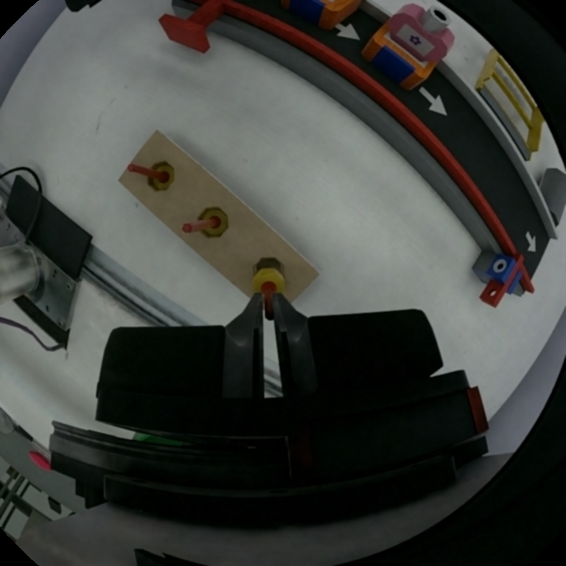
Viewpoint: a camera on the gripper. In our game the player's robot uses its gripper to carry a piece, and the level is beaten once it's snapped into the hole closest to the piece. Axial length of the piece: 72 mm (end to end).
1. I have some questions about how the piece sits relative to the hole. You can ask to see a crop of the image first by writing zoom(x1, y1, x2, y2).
zoom(220, 230, 320, 330)
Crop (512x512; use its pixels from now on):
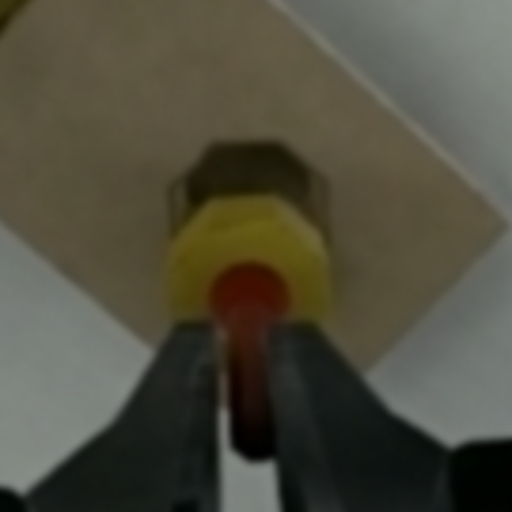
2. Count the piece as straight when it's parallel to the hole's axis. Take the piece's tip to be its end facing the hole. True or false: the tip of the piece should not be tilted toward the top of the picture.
True
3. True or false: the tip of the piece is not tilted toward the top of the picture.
False
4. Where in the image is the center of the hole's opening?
(250, 216)
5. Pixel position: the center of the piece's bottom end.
(245, 230)
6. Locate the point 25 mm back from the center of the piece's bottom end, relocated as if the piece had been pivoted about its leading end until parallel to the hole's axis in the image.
(248, 275)
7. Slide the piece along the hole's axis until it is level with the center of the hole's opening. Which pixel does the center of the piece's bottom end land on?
(244, 212)
